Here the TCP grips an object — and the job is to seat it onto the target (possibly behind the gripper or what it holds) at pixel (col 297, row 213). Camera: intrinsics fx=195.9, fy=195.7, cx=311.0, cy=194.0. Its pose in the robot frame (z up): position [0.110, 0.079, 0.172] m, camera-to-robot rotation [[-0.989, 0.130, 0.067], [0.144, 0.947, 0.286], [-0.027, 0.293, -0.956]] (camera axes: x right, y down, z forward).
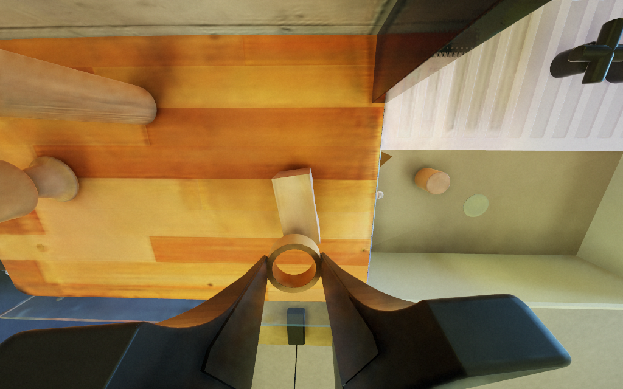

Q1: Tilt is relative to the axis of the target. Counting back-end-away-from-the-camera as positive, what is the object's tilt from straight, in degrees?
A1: -4.3 degrees

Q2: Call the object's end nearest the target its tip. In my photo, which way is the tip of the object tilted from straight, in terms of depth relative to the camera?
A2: Away from the camera

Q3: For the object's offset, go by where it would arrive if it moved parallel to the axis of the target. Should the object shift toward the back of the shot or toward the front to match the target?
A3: Toward the front

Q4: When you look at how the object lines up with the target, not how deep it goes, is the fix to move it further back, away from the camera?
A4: No

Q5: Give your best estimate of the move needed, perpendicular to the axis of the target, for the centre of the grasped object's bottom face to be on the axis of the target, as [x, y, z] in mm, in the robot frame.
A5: [-6.1, -31.5, 0.0]

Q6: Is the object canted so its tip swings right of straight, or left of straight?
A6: Left

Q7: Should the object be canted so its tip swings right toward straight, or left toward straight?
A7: Right

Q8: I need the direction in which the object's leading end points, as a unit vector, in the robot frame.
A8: [0.10, 0.04, -0.99]

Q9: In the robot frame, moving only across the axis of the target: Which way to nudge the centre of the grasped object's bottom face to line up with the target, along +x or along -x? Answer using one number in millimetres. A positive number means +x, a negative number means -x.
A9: -6
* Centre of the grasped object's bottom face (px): (294,257)
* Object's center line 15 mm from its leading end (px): (294,269)
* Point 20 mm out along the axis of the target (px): (294,224)
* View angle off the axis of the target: 23.3°
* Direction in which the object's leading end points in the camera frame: [-0.07, -0.24, 0.97]
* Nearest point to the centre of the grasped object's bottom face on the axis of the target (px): (295,219)
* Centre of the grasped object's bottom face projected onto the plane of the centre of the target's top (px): (296,248)
